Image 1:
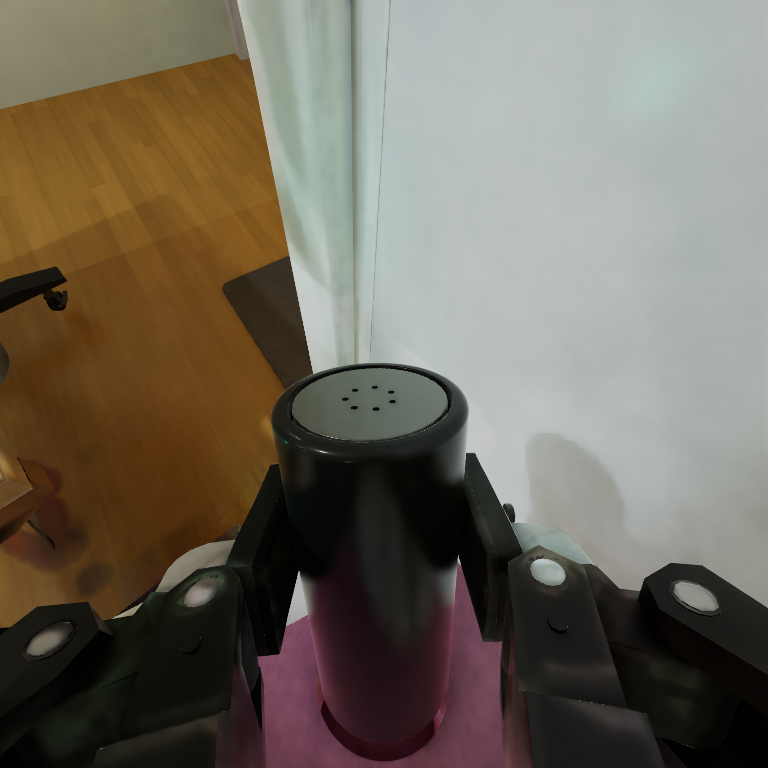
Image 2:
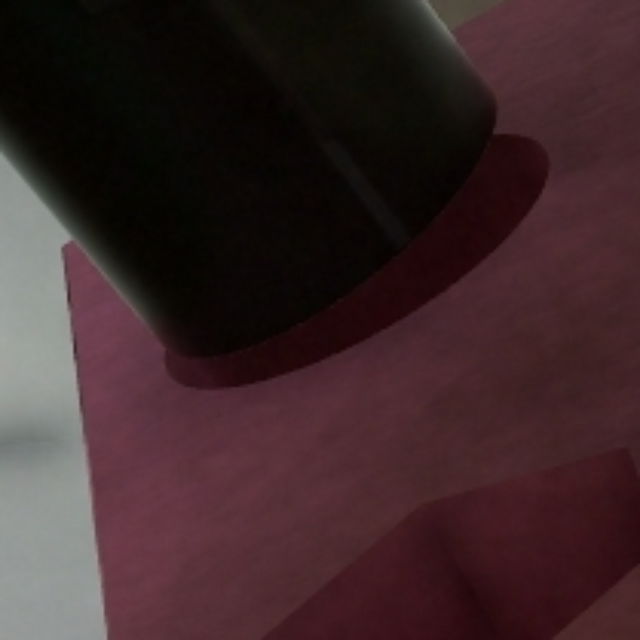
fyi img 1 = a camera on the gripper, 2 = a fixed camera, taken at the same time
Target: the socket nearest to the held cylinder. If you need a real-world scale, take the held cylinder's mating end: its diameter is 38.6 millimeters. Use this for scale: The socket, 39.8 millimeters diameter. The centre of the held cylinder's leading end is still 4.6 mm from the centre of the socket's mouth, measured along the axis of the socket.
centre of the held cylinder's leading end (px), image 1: (384, 666)
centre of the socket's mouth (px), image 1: (382, 675)
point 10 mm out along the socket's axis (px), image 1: (384, 658)
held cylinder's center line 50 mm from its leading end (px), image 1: (377, 542)
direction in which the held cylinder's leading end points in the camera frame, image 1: [0.03, 0.90, 0.42]
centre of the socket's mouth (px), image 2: (355, 259)
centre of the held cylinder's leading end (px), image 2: (327, 218)
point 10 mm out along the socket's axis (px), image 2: (301, 169)
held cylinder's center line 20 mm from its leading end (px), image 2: (197, 53)
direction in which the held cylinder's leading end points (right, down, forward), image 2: [0.59, 0.72, 0.37]
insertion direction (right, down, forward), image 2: [0.49, 0.80, 0.35]
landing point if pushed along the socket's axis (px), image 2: (351, 259)
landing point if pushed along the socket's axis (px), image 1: (383, 674)
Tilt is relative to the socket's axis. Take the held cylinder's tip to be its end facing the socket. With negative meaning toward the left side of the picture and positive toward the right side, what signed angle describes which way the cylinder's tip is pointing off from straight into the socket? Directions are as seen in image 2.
+7°
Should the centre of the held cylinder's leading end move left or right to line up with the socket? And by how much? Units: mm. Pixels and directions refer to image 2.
right, 0.2 mm
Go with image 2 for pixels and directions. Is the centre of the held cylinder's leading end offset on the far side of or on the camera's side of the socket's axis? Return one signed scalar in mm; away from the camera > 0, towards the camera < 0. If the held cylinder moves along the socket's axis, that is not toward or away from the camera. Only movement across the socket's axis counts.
0.5
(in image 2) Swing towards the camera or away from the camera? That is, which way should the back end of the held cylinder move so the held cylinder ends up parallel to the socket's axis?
away
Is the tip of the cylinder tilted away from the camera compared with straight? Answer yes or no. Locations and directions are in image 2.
yes
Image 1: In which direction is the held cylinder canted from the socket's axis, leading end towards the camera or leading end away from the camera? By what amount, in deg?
towards, 4°
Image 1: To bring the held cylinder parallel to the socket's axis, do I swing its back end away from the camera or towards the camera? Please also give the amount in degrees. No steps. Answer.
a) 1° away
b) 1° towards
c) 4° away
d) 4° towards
d
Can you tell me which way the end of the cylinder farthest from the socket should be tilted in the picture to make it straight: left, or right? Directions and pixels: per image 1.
Right
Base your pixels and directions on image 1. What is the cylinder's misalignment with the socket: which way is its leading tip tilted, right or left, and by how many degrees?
Right, 6 degrees
